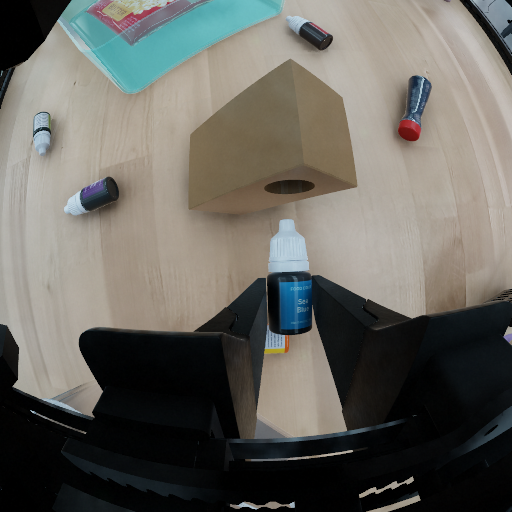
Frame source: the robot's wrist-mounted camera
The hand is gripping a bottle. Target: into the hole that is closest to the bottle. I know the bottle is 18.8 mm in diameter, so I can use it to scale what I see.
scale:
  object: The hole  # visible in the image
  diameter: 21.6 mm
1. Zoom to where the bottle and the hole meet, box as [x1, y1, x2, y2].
[200, 160, 420, 380]
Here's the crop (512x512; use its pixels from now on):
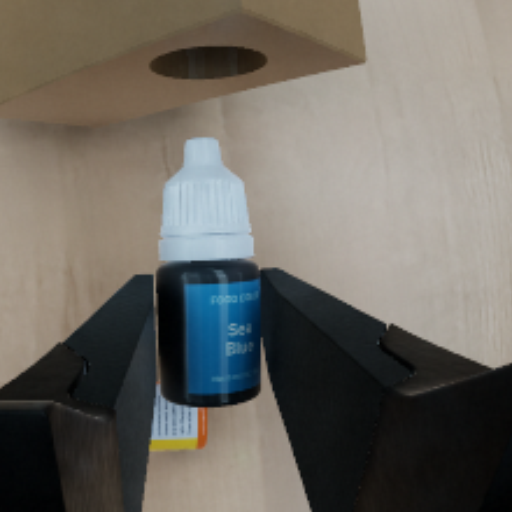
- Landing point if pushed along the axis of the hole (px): [197, 69]
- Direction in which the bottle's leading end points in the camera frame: [-0.04, -1.00, 0.02]
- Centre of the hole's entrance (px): [208, 64]
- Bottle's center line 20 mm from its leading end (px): [206, 249]
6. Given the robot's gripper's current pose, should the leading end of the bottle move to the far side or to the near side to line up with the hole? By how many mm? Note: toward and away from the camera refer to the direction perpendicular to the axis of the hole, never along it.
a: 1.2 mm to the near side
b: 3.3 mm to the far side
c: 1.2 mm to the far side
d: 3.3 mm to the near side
d
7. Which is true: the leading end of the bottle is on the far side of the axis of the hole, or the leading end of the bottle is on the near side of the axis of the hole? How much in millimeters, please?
3.3 mm to the far side
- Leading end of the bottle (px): [201, 139]
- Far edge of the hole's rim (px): [208, 79]
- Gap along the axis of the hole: 13.3 mm
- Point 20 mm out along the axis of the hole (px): [214, 173]
